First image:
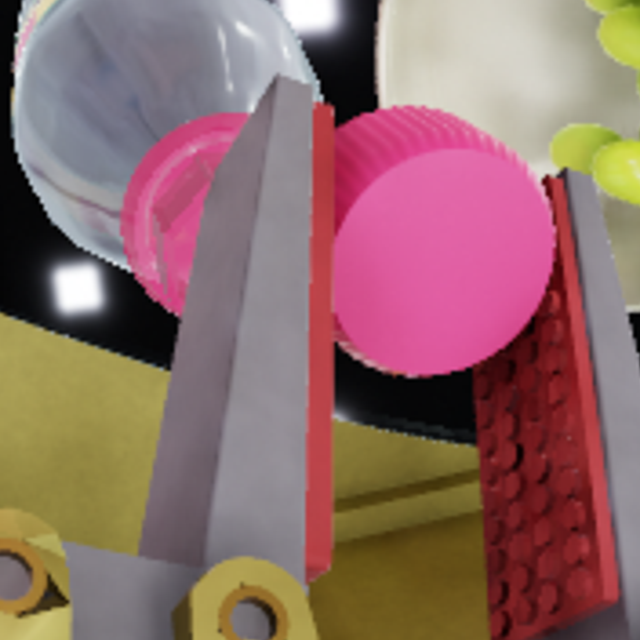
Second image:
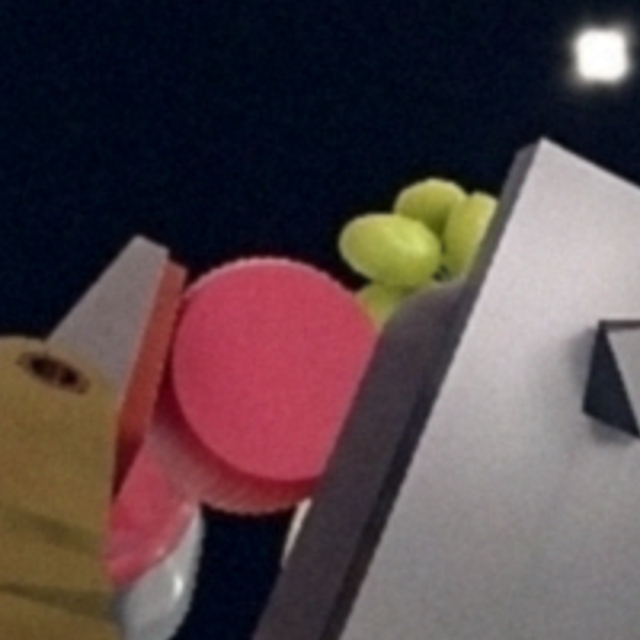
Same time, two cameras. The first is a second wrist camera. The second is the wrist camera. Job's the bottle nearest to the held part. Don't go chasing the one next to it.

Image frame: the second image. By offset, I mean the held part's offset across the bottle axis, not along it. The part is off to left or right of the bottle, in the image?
Right
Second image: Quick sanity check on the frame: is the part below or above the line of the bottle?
Above
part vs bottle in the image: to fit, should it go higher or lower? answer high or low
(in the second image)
low
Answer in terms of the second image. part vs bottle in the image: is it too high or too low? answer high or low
high
